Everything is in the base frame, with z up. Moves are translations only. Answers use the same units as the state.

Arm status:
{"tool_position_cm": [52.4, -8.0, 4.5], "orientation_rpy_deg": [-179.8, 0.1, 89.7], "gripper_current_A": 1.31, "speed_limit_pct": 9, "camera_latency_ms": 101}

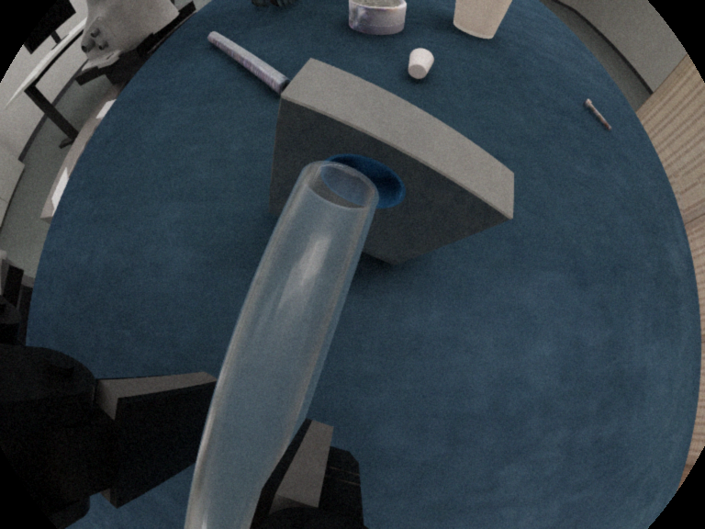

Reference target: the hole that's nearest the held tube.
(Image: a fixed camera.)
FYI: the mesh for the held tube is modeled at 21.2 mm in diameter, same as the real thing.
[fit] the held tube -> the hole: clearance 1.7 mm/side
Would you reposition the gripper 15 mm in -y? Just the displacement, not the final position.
[0.0, -1.5, 0.0]
